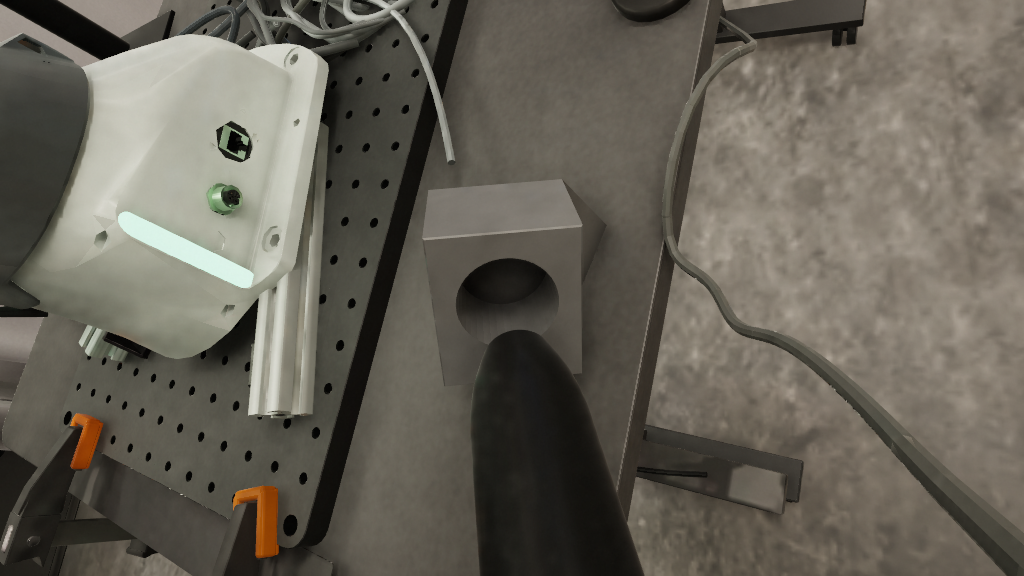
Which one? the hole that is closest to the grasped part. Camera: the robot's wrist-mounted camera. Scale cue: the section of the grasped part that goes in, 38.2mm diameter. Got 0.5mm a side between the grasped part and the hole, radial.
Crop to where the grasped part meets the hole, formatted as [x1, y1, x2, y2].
[300, 166, 710, 576]
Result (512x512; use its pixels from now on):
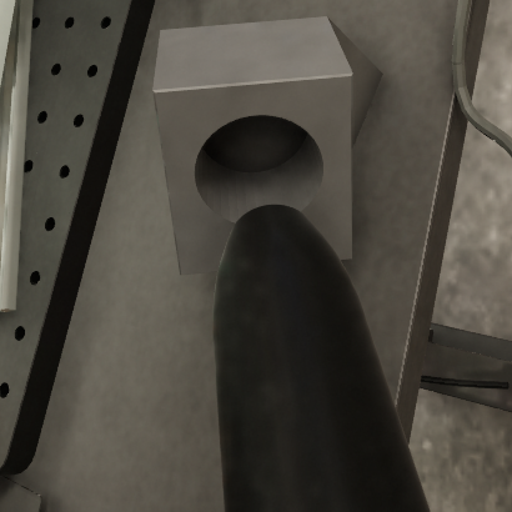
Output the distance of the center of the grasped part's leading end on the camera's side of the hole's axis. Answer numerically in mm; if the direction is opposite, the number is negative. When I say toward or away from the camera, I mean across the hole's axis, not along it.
-14.9
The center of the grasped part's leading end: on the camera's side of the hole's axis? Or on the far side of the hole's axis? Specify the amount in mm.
far side, 14.9 mm
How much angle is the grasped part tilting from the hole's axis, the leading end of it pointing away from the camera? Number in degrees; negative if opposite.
-2
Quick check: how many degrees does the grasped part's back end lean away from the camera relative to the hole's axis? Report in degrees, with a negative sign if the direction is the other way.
2
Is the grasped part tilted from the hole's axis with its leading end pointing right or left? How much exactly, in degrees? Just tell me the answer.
left, 1°
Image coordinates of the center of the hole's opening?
[259, 173]
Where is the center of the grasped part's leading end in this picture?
[270, 235]
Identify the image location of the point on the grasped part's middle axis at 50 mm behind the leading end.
[294, 364]
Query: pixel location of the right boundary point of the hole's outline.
[323, 163]
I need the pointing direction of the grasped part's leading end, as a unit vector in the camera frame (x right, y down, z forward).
[-0.11, -0.52, 0.85]
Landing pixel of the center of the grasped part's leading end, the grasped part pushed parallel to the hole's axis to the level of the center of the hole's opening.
[267, 212]
